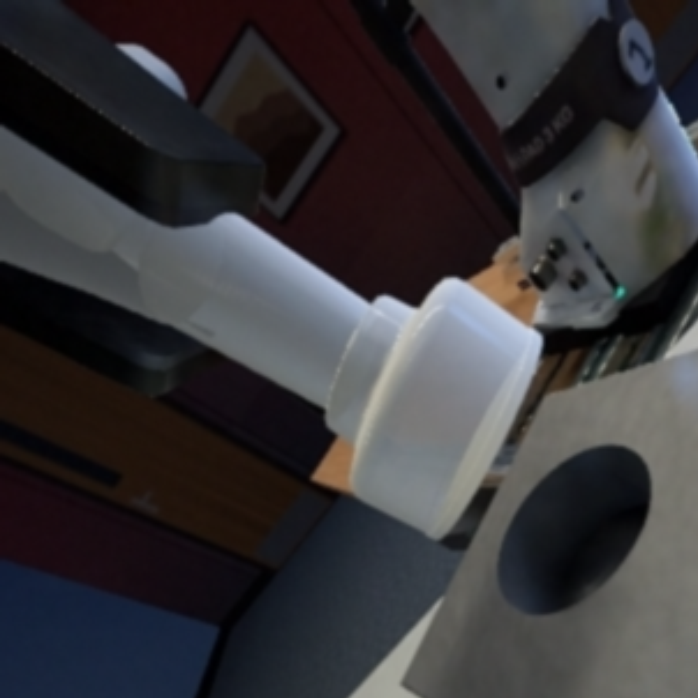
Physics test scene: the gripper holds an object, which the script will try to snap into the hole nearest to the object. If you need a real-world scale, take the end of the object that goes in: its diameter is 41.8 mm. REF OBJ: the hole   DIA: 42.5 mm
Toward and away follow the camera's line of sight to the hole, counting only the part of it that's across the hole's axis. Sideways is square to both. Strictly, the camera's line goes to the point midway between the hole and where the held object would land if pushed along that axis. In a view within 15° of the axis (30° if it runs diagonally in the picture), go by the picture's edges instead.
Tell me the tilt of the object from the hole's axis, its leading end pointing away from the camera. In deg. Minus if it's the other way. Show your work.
If it were straight, the object would be seen about 69° from end-on
It's seen about 83° from end-on
Its back end leans 83 - 69 = 14° further from the camera, so its leading end points nearer to the camera
So: -14

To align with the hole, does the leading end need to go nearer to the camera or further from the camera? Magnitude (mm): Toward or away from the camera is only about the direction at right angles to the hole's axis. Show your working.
Leading end at [484, 440], hole at [566, 525]
Gap along the axis ≈ 23.1 mm
Pushed straight in, it lands at [562, 508]
Its miss has a component of 13.1 px further from the camera
Scale that way ≈ 2.56 px/mm
Offset = 13.1 / 2.56 = 5.1 mm
So: 5.1 mm nearer

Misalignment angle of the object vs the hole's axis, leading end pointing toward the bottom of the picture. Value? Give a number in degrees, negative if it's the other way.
-11
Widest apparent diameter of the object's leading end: 229 px
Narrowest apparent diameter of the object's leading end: 29 px
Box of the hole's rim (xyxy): [497, 445, 651, 615]
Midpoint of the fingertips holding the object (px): [211, 287]
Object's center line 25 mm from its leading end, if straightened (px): [357, 330]
